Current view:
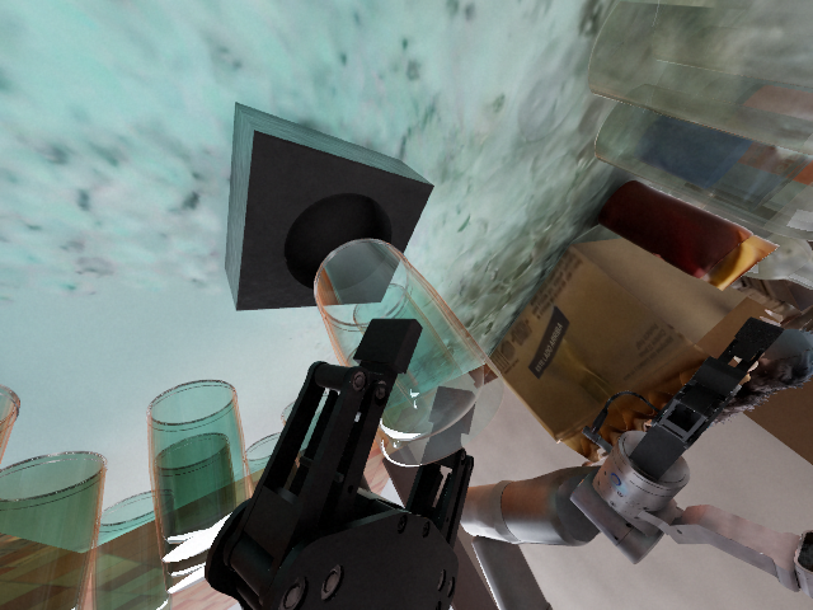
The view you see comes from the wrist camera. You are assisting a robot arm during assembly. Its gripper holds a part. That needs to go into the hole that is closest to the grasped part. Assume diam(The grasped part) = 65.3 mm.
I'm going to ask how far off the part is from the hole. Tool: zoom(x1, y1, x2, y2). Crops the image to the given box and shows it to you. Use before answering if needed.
zoom(230, 60, 680, 510)
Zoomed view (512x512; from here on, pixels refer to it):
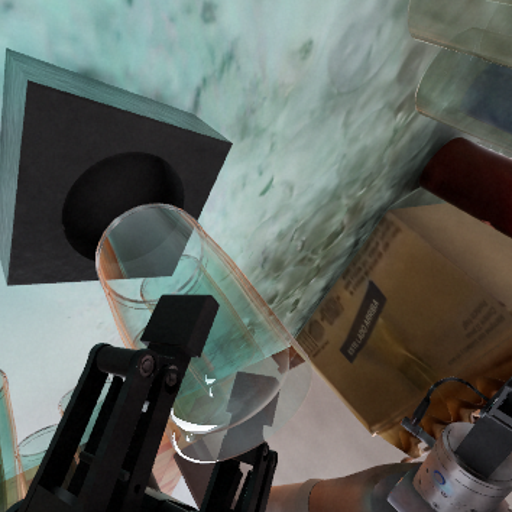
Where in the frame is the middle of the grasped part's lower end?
(152, 256)
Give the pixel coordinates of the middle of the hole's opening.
(128, 214)
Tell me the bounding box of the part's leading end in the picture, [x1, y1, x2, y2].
[95, 202, 203, 302]
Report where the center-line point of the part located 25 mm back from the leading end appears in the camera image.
(166, 278)
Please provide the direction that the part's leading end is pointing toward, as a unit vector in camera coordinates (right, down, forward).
[-0.39, -0.50, 0.77]
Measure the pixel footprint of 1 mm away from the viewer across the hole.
1.5
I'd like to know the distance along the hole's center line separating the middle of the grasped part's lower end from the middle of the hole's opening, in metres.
0.0112
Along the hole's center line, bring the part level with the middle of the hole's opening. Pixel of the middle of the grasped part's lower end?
(144, 245)
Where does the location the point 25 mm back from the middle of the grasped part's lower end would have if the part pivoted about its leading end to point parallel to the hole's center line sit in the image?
(172, 285)
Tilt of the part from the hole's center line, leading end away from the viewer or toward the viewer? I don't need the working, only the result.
Away
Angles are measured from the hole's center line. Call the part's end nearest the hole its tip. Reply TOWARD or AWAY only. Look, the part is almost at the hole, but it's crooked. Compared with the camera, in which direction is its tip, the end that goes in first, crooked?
AWAY
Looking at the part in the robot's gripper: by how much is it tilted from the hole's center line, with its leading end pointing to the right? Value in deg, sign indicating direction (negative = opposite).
1
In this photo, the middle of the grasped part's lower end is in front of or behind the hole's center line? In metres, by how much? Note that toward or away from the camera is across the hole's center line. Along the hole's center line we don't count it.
0.0262 m behind
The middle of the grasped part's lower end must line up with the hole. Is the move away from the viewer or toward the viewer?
Toward
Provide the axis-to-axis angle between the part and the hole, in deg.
17
